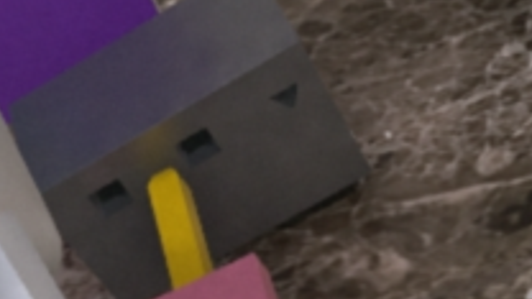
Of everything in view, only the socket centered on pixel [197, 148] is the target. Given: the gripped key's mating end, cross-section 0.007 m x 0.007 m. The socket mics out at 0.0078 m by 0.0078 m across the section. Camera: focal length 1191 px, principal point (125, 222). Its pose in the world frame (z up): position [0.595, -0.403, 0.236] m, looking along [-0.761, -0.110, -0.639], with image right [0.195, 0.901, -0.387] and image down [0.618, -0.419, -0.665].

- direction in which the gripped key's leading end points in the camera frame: [-0.17, -0.74, 0.65]
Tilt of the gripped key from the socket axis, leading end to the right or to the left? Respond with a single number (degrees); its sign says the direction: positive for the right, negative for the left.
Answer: 4.3
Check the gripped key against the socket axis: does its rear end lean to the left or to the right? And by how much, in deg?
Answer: 4.3 degrees left
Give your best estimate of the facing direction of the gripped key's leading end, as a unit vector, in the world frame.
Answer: [-0.99, 0.09, 0.15]
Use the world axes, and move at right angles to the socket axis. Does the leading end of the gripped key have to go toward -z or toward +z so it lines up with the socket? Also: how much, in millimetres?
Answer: 0.6 mm +z
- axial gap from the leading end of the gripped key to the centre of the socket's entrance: 3.7 mm
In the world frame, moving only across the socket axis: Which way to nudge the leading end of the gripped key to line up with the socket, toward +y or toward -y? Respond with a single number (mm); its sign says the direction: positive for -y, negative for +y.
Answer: -8.6
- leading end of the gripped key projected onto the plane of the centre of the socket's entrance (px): (162, 167)
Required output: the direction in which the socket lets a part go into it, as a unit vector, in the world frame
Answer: [-1.00, 0.00, 0.00]
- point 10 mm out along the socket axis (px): (209, 176)
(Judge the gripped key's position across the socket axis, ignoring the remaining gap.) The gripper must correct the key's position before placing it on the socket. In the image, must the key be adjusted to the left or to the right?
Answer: To the right
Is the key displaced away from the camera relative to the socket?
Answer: Yes
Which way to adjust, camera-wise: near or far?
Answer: Near.
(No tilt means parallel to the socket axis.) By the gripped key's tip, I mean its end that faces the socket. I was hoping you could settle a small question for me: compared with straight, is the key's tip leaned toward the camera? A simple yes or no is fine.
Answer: Yes
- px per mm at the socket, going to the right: 4.7
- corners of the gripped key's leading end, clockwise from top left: (147, 176), (171, 164), (184, 179), (160, 190)
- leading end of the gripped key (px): (166, 177)
